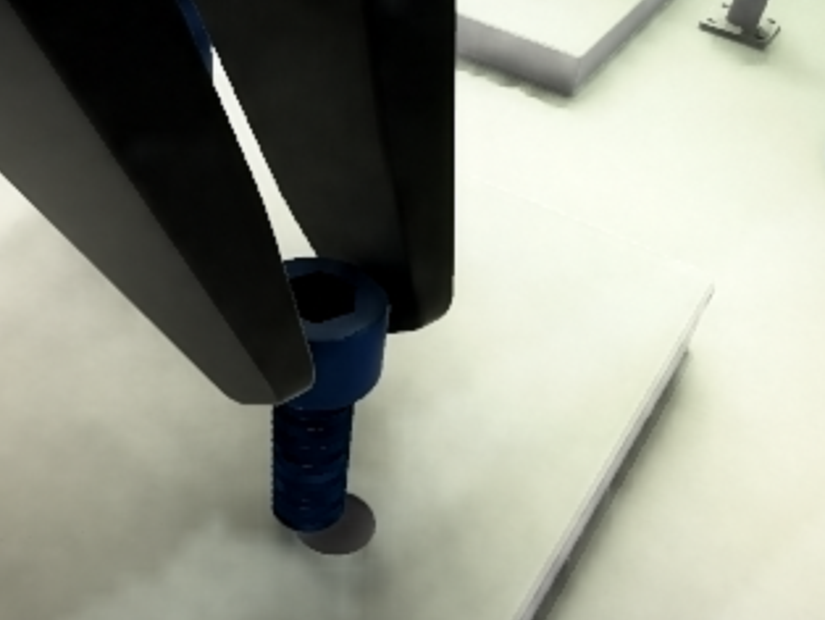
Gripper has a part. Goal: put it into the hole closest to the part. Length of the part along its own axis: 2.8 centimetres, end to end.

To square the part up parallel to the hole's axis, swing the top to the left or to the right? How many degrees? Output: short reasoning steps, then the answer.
Leading end at (308, 506)
20 mm back along its center line: (314, 368)
If it were straight, that would be at (318, 372)
The difference has a component of 4.3 px to the left
At about 10.57 px/mm, that's 4.3 / 10.57 = 0.4 mm
Its top leans asin(0.4 / 20) = 1° that way, so its leading end points to the right
Answer: 1 deg right
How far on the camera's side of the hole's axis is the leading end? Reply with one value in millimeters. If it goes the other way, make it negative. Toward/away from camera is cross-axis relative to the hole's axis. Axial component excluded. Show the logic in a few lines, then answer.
Leading end at (308, 506), hole at (334, 521)
Gap along the axis ≈ 0.2 mm
Pushed straight in, it lands at (308, 507)
Its miss has a component of 11.0 px further from the camera
Scale that way ≈ 6.97 px/mm
Offset = 11.0 / 6.97 = 1.6 mm
Answer: -1.6
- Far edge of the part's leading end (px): (311, 479)
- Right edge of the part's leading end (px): (344, 509)
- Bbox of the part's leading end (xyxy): [271, 479, 344, 534]
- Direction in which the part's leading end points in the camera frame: [-0.09, 0.64, 0.76]
